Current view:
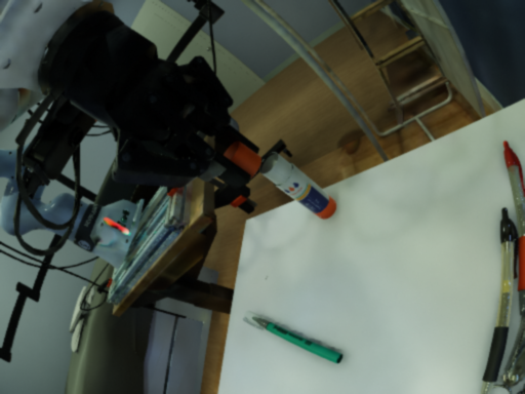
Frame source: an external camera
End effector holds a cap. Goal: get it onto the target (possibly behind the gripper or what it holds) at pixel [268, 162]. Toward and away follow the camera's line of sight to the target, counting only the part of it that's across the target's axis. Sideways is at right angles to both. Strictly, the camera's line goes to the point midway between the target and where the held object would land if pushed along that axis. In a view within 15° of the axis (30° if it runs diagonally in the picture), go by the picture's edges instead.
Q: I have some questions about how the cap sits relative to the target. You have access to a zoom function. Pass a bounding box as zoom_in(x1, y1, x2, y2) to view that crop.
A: zoom_in(200, 110, 310, 220)
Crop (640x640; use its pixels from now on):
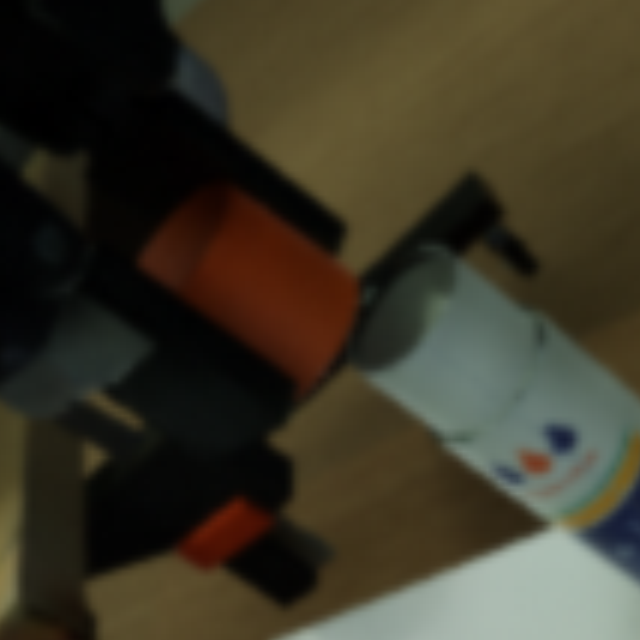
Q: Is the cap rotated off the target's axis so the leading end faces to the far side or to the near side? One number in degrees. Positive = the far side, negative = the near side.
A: -2
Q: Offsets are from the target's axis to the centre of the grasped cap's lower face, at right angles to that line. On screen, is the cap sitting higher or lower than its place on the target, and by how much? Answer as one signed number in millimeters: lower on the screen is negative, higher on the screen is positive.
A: -13.6 mm
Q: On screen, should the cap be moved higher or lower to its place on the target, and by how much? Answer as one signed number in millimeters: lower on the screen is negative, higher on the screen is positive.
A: +13.6 mm
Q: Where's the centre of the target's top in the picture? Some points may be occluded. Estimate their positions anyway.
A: [400, 308]
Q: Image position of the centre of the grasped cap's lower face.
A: [299, 343]
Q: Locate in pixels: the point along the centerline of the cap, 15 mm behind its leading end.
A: [224, 290]
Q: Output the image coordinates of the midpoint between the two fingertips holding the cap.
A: [280, 344]
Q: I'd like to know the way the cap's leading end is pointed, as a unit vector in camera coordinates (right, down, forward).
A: [0.73, 0.47, 0.50]
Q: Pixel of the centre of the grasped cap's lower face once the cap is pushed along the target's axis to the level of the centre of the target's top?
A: [347, 377]
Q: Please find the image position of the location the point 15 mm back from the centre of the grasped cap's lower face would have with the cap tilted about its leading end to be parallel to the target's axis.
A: [225, 291]
